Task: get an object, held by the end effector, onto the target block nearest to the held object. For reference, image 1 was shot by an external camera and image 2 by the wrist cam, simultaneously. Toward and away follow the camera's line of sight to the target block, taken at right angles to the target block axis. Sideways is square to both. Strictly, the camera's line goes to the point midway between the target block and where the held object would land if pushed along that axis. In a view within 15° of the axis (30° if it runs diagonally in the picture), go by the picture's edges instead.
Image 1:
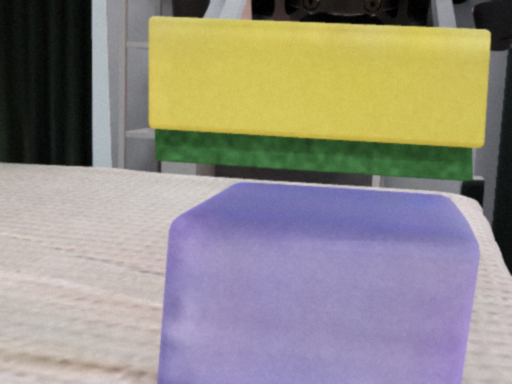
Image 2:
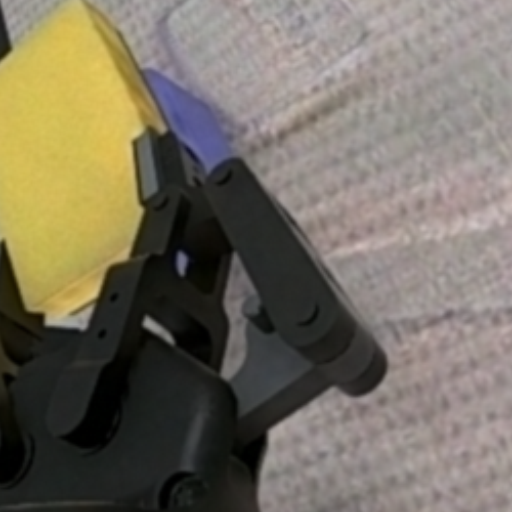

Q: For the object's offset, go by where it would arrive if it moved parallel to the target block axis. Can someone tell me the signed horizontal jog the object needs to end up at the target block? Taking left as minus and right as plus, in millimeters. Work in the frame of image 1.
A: +3.5 mm
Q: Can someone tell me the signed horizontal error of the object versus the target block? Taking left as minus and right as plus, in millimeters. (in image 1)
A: -3.5 mm
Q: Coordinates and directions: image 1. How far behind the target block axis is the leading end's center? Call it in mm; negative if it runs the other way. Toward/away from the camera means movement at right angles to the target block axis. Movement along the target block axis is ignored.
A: 5.0
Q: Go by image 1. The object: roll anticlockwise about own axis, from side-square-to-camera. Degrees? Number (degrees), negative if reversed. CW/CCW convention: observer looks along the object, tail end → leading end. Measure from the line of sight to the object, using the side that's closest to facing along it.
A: -3
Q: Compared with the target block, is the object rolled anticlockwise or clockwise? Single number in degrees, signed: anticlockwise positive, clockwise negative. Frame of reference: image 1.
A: 3
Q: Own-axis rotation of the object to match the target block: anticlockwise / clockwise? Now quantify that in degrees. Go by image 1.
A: 3° clockwise
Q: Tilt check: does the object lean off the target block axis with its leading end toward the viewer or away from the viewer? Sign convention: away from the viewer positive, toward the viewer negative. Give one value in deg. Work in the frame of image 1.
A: 1
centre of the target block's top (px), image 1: [333, 203]
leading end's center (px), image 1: [323, 145]
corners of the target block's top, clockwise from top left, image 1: [170, 216], [236, 178], [456, 193], [478, 240]
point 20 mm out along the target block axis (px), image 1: [337, 128]
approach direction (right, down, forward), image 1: [-0.04, 0.99, 0.16]
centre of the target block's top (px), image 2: [107, 170]
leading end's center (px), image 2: [96, 165]
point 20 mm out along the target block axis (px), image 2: [77, 157]
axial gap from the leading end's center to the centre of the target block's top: 14.8 mm
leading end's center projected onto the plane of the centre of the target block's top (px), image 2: [117, 174]
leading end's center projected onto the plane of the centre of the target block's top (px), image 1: [320, 199]
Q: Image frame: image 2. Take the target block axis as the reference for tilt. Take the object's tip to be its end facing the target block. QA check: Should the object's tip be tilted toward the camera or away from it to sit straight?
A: The tip should be tilted 2° away from the camera.
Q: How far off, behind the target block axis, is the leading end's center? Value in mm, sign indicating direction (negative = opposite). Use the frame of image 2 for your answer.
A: -6.1
